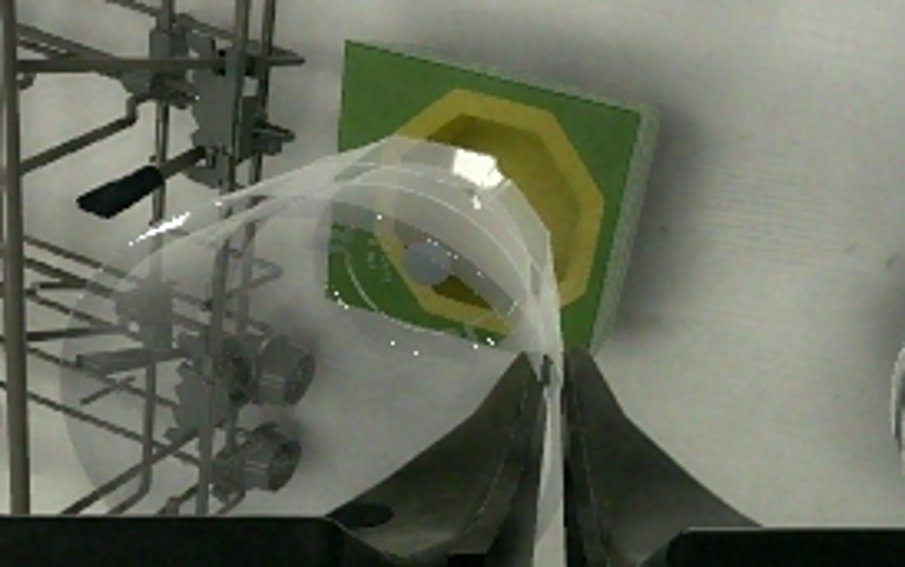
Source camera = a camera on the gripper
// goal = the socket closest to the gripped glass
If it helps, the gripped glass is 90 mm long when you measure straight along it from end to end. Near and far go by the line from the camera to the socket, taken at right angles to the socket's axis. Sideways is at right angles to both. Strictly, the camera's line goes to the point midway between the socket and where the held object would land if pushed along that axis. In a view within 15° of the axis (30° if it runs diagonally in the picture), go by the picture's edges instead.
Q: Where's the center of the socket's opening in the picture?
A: (484, 217)
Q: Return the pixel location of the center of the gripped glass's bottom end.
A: (431, 255)
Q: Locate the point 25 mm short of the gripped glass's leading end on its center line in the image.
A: (410, 290)
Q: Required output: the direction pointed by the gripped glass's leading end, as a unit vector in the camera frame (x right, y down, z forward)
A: [-0.01, -0.43, 0.90]
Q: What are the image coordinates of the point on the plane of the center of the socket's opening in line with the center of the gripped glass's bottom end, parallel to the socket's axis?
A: (518, 208)
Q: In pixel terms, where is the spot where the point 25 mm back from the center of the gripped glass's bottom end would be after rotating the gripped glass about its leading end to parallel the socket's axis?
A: (386, 279)
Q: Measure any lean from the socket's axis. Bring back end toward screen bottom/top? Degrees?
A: Toward screen top, 11°
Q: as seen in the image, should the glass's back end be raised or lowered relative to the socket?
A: it should be raised.
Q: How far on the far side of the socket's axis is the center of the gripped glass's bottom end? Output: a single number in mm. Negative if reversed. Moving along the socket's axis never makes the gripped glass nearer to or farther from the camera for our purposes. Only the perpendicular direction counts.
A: -14
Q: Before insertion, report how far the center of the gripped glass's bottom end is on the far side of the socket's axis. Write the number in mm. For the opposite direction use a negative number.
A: -14
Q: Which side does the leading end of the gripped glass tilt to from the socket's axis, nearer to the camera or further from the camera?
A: further
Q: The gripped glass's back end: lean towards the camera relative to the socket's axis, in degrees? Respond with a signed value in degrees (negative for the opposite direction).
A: 9
